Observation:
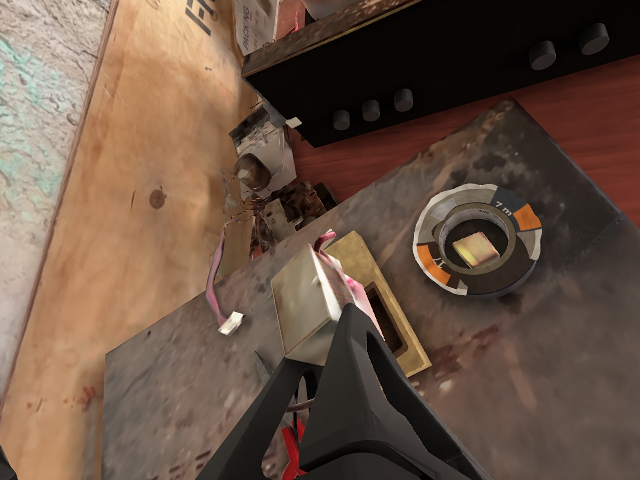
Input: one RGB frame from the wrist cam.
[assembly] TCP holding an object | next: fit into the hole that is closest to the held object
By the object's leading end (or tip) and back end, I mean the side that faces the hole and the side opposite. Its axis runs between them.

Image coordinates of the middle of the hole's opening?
(372, 326)
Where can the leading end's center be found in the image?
(358, 323)
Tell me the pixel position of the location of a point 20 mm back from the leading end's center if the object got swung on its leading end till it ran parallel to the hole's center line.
(342, 318)
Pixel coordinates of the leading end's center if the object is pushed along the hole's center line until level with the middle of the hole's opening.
(371, 326)
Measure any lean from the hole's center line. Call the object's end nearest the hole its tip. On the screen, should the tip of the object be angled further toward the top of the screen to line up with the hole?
Yes
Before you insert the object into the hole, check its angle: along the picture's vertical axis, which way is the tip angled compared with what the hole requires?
Down
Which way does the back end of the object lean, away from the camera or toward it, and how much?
Away from the camera, 13 degrees.
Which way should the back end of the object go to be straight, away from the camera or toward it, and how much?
Toward the camera, 13 degrees.
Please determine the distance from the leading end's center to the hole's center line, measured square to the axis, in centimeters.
0.05
